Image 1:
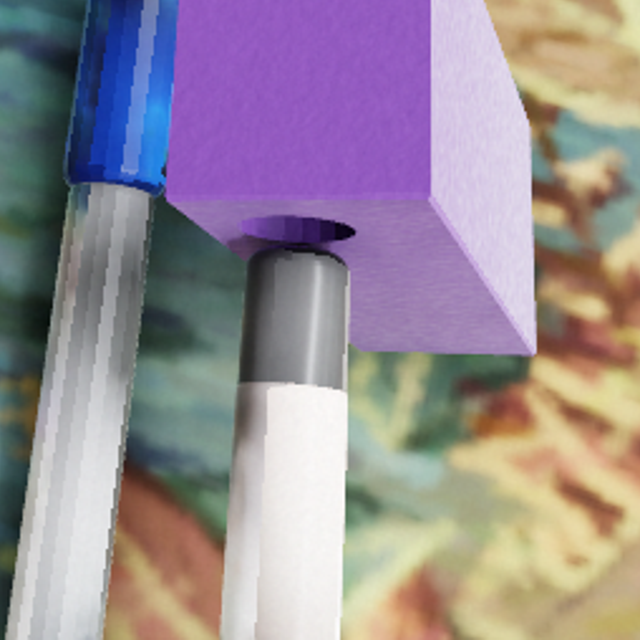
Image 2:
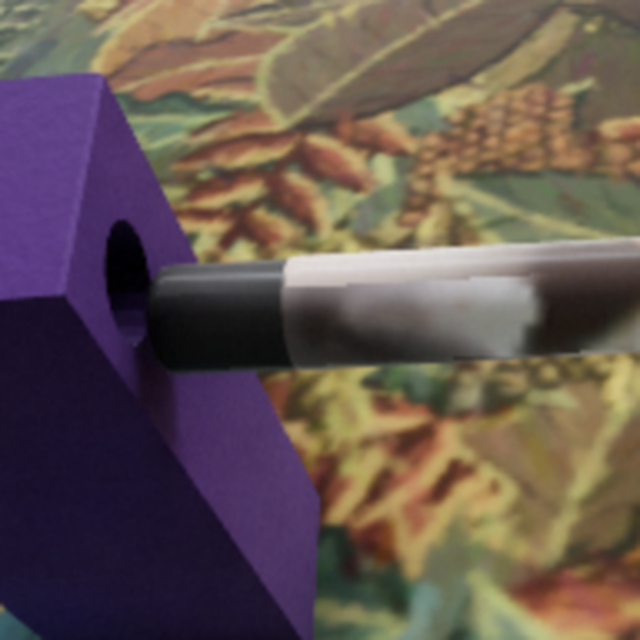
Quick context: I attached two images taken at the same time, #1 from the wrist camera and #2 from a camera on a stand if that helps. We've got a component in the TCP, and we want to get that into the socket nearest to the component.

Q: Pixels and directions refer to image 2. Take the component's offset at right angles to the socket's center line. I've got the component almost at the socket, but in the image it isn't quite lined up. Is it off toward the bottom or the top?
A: bottom

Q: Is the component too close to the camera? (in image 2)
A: No.
